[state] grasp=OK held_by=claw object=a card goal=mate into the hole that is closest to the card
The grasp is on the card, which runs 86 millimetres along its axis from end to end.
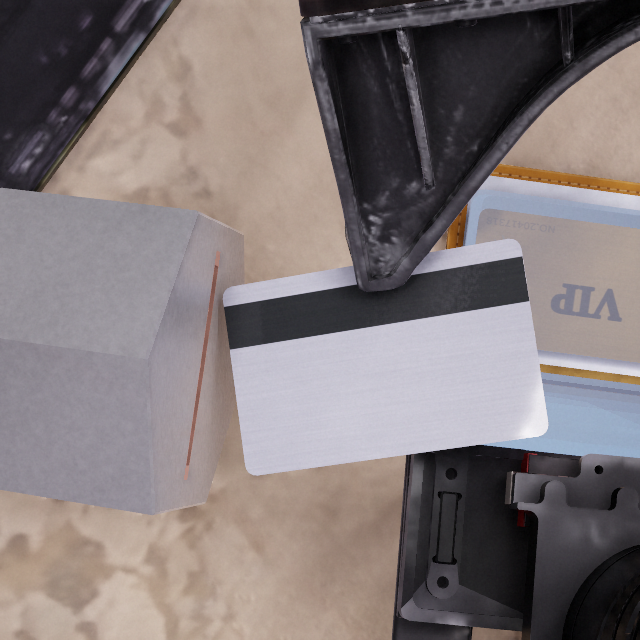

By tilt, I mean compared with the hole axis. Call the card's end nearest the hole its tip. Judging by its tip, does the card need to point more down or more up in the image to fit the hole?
up
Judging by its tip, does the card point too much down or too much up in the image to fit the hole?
down
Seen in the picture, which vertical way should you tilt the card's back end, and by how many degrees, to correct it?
Down, 16°
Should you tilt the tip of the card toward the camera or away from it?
toward
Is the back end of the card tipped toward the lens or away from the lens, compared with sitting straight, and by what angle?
Toward the lens, 2°
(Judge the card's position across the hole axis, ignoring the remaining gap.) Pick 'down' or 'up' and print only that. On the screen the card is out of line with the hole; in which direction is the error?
down
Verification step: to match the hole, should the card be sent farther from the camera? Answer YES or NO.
NO
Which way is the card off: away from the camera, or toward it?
away
